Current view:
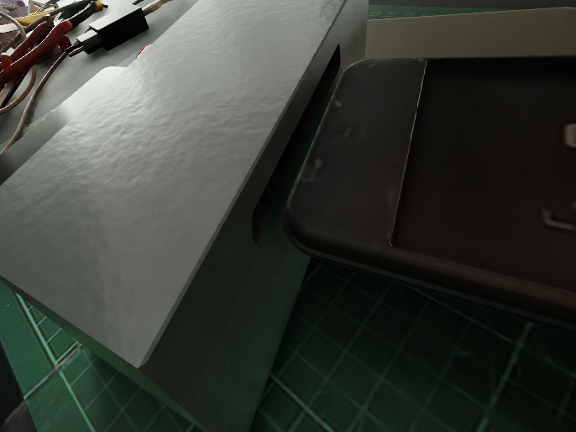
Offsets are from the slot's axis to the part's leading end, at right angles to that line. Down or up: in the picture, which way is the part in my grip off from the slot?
down

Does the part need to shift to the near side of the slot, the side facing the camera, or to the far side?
near
